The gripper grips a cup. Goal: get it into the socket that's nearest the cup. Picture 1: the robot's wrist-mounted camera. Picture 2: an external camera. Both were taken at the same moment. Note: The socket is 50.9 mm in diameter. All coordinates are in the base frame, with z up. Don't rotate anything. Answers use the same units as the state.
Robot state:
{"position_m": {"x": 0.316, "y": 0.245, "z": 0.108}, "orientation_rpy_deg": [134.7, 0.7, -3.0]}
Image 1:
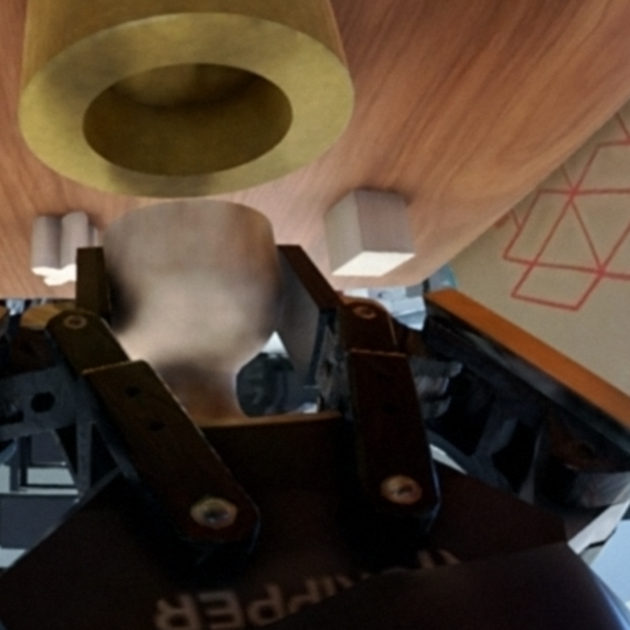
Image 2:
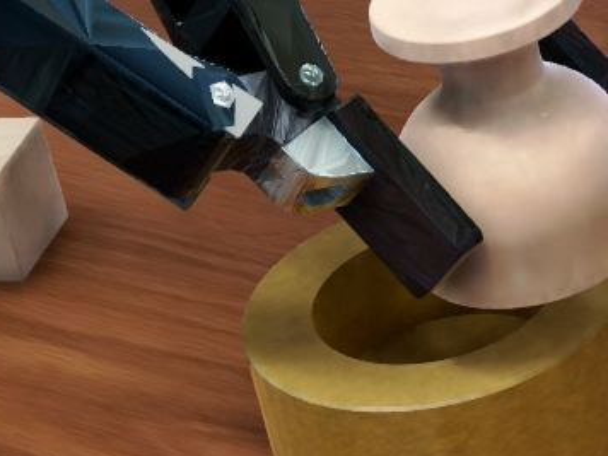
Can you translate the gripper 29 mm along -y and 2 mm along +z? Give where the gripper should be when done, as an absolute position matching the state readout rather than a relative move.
{"x": 0.316, "y": 0.216, "z": 0.110}

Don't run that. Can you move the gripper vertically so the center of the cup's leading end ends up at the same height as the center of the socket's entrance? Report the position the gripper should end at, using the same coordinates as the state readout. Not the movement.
{"x": 0.316, "y": 0.245, "z": 0.091}
